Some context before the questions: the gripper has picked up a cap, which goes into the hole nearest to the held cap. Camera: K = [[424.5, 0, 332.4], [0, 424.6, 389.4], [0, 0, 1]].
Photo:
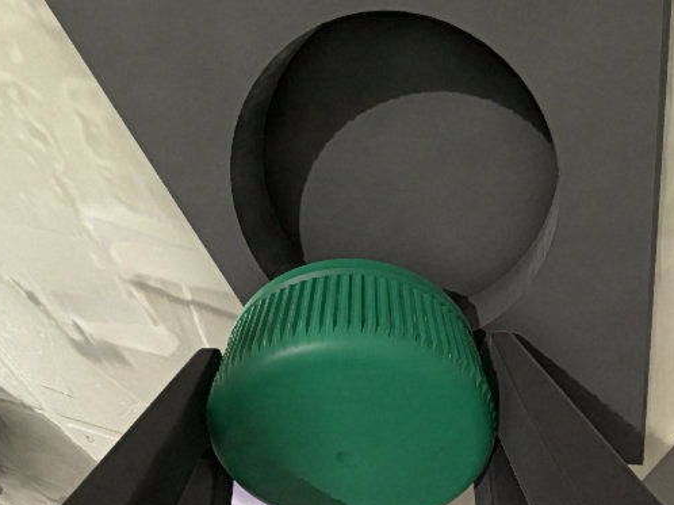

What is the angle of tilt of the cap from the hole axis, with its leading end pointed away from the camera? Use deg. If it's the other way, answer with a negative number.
12
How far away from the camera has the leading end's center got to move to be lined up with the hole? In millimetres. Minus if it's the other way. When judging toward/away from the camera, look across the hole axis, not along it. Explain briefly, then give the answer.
Leading end at (350, 373), hole at (376, 224)
Gap along the axis ≈ 7.5 mm
Pushed straight in, it lands at (362, 346)
Its miss has a component of 113.5 px farther from the camera
Scale that way ≈ 4.85 px/mm
Offset = 113.5 / 4.85 = 23.4 mm
=> -23.4
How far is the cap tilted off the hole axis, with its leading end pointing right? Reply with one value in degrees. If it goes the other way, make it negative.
-12
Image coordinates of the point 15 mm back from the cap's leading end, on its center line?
(346, 437)
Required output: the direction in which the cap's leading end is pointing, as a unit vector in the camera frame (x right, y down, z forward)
[0.07, -0.67, 0.74]
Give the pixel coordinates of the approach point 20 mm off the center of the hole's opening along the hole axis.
(330, 307)
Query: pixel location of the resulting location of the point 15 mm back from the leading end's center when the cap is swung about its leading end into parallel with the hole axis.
(321, 440)
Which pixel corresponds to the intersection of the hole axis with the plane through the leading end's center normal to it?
(362, 251)
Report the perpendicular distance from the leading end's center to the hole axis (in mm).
24.3 mm
